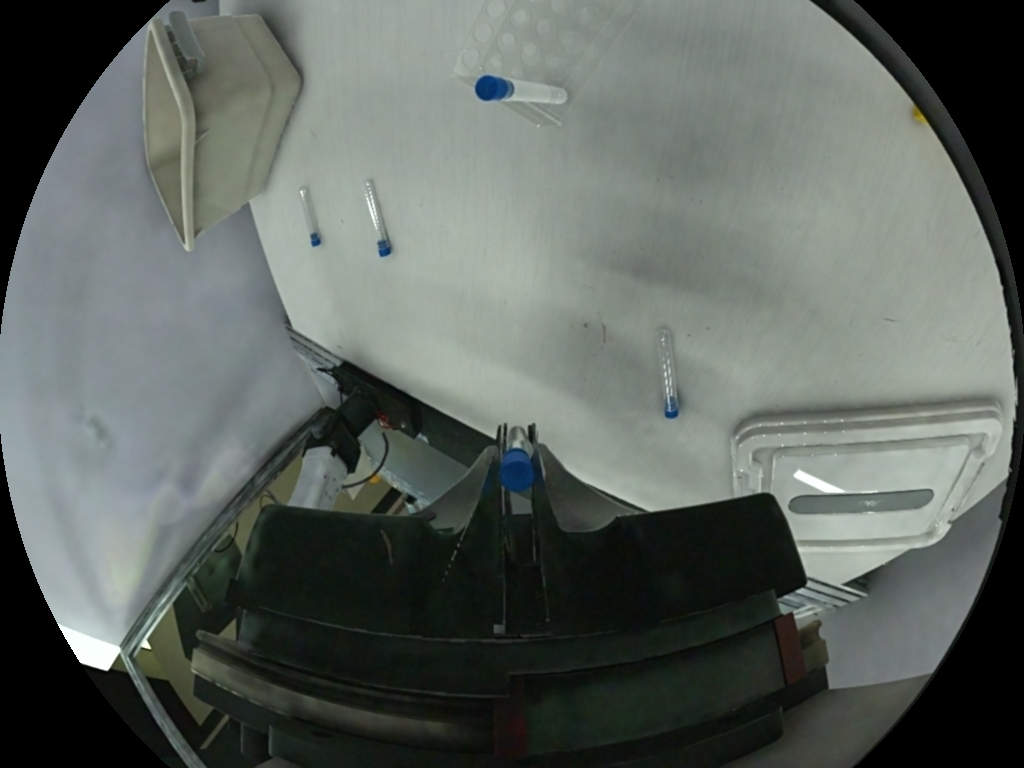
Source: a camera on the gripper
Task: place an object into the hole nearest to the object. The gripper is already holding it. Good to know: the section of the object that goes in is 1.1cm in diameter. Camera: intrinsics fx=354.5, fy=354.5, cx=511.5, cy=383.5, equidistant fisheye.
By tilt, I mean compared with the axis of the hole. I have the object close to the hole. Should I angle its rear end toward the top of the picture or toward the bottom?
Top
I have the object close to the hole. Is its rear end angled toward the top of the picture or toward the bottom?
Bottom
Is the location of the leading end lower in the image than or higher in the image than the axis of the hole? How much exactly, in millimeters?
Higher, 0.3 mm
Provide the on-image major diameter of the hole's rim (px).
24 px
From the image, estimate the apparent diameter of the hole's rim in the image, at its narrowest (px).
24 px
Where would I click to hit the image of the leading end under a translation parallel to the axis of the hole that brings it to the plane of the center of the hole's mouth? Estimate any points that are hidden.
(515, 450)
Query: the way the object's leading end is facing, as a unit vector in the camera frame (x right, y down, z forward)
[-0.01, -0.21, 0.98]
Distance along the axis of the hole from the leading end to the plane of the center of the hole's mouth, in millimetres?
Hard to tell when looking along the axis: probably 11 to 29 mm. A side view would help.
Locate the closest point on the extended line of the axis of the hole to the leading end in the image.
(521, 459)
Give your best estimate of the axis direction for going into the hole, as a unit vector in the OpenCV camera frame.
[0.00, 0.03, 1.00]
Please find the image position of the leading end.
(516, 458)
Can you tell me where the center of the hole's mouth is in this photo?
(519, 450)
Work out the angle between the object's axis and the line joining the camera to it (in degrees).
24°
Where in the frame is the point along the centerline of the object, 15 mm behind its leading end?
(517, 474)
